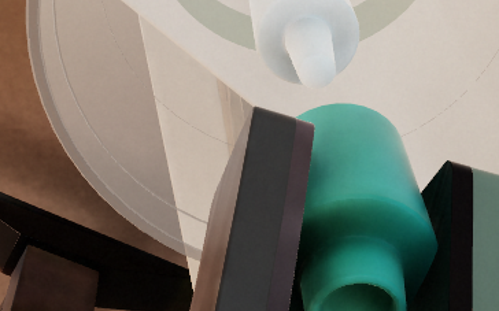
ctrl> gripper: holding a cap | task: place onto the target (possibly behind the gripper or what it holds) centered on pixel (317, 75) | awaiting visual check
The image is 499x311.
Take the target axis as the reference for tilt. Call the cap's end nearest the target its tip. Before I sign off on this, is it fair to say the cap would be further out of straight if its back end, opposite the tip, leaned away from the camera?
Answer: Yes
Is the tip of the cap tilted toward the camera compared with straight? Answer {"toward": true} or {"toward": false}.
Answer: {"toward": true}
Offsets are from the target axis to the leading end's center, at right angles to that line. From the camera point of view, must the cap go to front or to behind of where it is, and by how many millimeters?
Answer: To behind, 4 mm
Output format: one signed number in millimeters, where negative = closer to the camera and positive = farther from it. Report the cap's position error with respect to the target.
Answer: -4
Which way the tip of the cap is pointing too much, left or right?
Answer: It points too much to the right.
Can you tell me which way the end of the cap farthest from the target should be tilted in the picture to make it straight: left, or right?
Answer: Right
